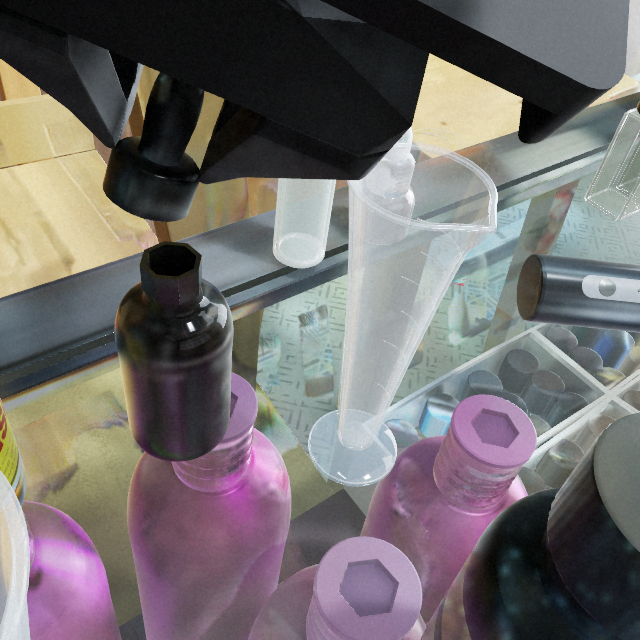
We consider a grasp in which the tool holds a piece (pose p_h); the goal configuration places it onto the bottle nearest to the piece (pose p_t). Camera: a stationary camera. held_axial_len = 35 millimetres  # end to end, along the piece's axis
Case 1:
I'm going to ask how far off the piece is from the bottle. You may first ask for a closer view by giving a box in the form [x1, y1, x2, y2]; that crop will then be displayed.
[10, 20, 340, 350]
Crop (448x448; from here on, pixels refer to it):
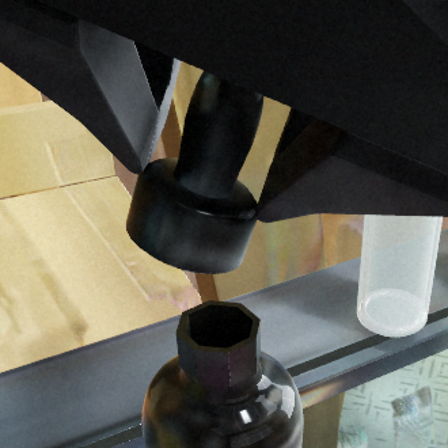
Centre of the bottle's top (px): (218, 325)
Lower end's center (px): (184, 244)
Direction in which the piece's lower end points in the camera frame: [-0.40, 0.75, 0.53]
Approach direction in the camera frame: [-0.12, 0.71, 0.70]
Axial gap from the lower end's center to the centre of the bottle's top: 19.9 mm
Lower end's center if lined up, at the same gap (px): (213, 244)
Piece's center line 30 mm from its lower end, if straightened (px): (171, 91)
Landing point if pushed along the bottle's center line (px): (191, 326)
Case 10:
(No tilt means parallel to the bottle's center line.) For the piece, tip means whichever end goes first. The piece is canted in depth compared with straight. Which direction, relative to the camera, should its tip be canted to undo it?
Away from the camera
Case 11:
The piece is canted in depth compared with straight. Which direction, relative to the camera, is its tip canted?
Toward the camera
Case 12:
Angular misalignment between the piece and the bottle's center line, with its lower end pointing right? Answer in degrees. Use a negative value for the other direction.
-18.6
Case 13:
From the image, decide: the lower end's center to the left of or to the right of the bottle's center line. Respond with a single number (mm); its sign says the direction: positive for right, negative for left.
-5.3
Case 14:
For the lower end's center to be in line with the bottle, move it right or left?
Right
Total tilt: 19.4°
